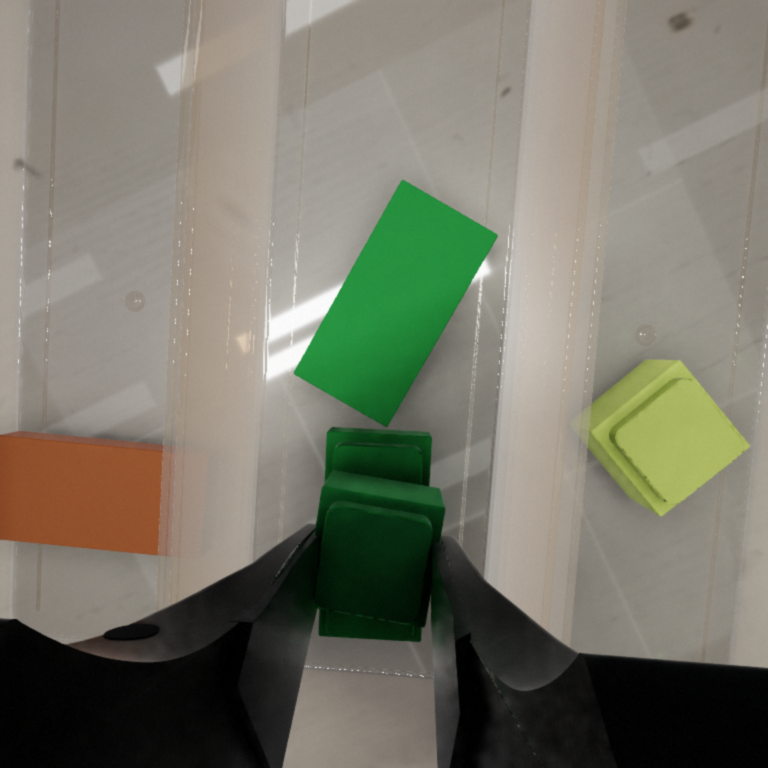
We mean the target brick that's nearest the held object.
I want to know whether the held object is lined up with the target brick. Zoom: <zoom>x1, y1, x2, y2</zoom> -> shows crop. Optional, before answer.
<zoom>190, 260, 630, 700</zoom>
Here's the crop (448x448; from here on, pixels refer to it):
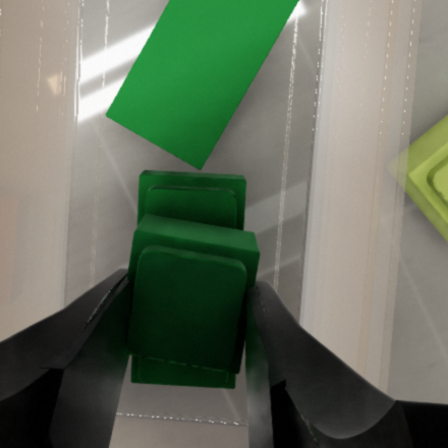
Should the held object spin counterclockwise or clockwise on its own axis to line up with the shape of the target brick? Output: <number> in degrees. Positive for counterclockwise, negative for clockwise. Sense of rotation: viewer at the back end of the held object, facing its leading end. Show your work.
Across its leading end, its midline runs from [136, 267] to [246, 286]
Matched to the target brick, that would run from [135, 273] to [246, 280]
So it's rolled about 7° clockwise
Answer: 7
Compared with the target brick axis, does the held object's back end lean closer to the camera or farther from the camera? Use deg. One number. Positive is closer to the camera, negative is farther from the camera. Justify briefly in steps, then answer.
Leading end at [191, 276]
20 mm back along its center line: [186, 304]
If it were straight, that would be at [188, 304]
The difference has a component of 0.0 px closer to the camera
At about 3.94 px/mm, that's 0.0 / 3.94 = 0.0 mm
Its back end leans asin(0.0 / 20) = 0° that way
Answer: 0
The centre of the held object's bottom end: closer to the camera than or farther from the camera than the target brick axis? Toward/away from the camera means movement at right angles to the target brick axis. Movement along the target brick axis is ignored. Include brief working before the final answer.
Leading end at [191, 276], target brick at [186, 289]
Gap along the axis ≈ 1.3 mm
Pushed straight on, it lands at [191, 275]
Its miss has a component of 14.3 px closer to the camera
Scale that way ≈ 3.38 px/mm
Offset = 14.3 / 3.38 = 4.2 mm
Answer: Closer
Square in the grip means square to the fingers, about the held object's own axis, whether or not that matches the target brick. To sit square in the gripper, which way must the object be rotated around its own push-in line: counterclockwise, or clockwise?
It must be rotated counterclockwise, by 7 degrees.
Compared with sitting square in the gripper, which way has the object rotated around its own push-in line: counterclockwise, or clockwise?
It has rotated clockwise, by 7 degrees.
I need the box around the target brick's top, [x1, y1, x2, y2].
[136, 186, 238, 390]
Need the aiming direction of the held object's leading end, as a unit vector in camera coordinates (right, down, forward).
[0.04, -0.06, 1.00]
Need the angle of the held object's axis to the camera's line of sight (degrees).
20°
